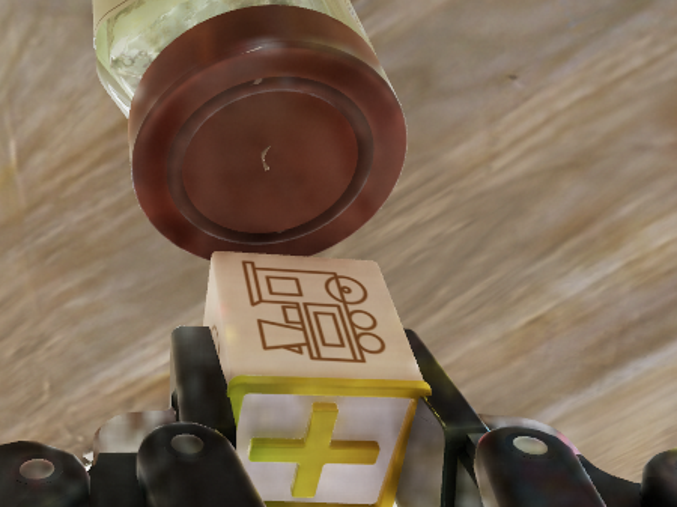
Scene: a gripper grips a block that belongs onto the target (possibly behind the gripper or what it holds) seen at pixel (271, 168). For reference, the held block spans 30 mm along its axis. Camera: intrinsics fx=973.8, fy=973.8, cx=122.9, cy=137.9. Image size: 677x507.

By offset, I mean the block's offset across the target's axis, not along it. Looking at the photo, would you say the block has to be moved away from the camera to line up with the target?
No

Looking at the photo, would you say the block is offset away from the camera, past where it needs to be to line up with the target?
Yes

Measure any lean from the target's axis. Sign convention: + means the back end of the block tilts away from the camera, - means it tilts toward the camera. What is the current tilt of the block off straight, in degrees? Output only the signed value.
-6

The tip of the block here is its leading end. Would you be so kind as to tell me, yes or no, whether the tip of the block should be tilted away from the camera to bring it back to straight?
No

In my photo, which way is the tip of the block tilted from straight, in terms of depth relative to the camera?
Away from the camera

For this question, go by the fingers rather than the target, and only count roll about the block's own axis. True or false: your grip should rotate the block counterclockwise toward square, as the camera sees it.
True

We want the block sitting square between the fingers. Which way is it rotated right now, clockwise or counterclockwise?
Right now it's rotated clockwise, by 2°.
